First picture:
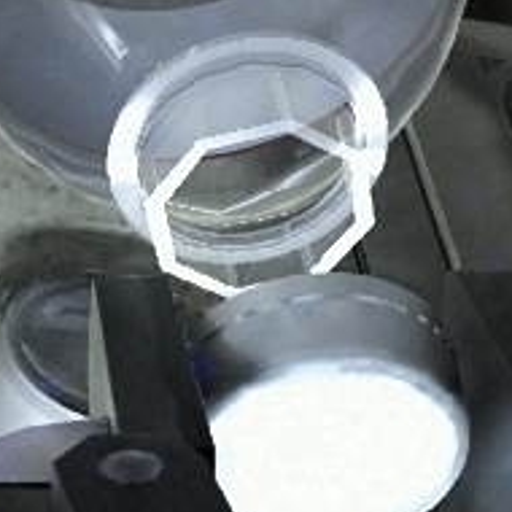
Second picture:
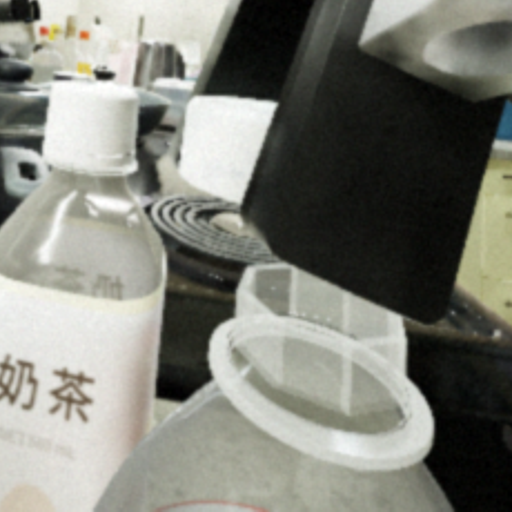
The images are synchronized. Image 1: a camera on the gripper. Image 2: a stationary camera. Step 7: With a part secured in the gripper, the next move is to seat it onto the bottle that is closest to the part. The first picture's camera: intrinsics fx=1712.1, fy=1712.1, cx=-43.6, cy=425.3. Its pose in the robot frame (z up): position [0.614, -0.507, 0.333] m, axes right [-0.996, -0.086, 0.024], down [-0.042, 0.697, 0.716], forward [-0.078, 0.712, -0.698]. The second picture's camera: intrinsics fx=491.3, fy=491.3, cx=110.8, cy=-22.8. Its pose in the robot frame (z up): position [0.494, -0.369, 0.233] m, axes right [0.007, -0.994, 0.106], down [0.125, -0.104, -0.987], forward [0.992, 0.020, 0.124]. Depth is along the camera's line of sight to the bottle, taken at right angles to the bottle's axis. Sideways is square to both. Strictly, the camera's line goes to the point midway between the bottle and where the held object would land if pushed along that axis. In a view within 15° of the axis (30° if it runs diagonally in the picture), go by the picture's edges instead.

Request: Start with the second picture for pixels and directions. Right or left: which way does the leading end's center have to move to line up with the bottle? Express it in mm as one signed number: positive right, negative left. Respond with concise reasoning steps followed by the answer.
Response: Leading end at (278, 190), bottle at (317, 298)
Gap along the axis ≈ 15.3 mm
Pushed straight on, it lands at (271, 305)
Its miss has a component of 47.3 px left
Scale that way ≈ 7.79 px/mm
Offset = 47.3 / 7.79 = 6.1 mm
So: 6.1
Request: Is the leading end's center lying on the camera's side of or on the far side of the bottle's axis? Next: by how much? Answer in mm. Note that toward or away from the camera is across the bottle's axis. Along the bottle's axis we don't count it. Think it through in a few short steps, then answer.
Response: The second picture: leading end at (278, 190), bottle at (317, 298)
The first picture: leading end at (304, 380), bottle at (261, 214)
Let g be the gap along the axis, d the offset away from the second picture's camera, and s the offset to the right in the second picture
s ≈ -6.1 mm
In the second picture it looks 11.8 mm out along the axis: 0.93 g + 0.38 d + 0.01 s = 11.8
In the first picture it looks 16.5 mm out along the axis: 0.65 g - 0.53 d - 0.55 s = 16.5
Solving: g = 15.2 mm, d = -6.1 mm
So: Camera's side, 6.1 mm
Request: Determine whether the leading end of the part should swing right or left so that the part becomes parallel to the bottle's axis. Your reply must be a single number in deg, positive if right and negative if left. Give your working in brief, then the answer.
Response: Leading end at (278, 190)
10 mm back along its center line: (282, 118)
If it were straight, that would be at (282, 119)
The difference has a component of 0.3 px left
At about 7.35 px/mm, that's 0.3 / 7.35 = 0.0 mm
Its rear end leans asin(0.0 / 10) = 0° that way
So: 0
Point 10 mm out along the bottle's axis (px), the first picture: (276, 280)
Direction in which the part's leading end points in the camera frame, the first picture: [-0.01, -0.72, 0.70]
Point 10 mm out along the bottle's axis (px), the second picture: (321, 226)
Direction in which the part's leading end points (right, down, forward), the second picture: [-0.11, 0.99, -0.14]
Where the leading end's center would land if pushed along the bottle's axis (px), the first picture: (279, 276)
